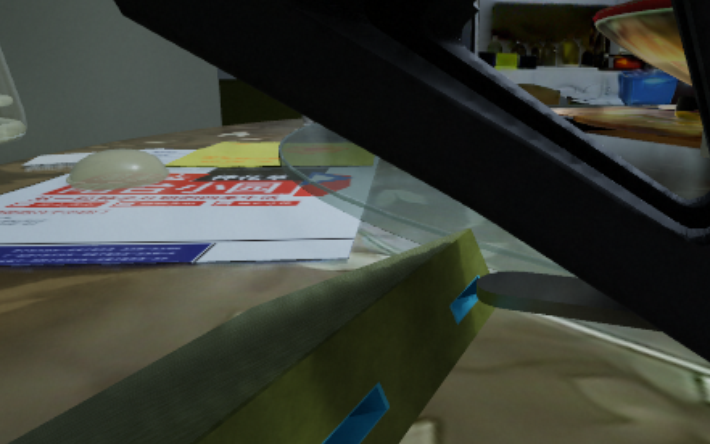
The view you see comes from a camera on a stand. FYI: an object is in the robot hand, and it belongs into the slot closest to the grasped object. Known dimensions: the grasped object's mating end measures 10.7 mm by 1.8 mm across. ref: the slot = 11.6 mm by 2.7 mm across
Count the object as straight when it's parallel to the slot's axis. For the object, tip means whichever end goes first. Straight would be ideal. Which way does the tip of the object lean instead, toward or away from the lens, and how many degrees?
Toward the lens, 5°
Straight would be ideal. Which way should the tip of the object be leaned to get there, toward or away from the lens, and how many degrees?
Away from the lens, 5°
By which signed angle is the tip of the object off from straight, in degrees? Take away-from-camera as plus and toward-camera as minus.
-5°
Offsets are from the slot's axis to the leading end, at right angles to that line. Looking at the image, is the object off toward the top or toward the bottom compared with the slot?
It's off toward the top of the image.
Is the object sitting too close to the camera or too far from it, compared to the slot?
Too close
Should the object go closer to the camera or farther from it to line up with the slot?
Farther
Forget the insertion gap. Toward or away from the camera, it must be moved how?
Away from the camera
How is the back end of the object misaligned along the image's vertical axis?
Tilted down
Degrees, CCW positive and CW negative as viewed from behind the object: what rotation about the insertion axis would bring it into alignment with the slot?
4°
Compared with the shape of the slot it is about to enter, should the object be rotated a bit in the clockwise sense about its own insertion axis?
No
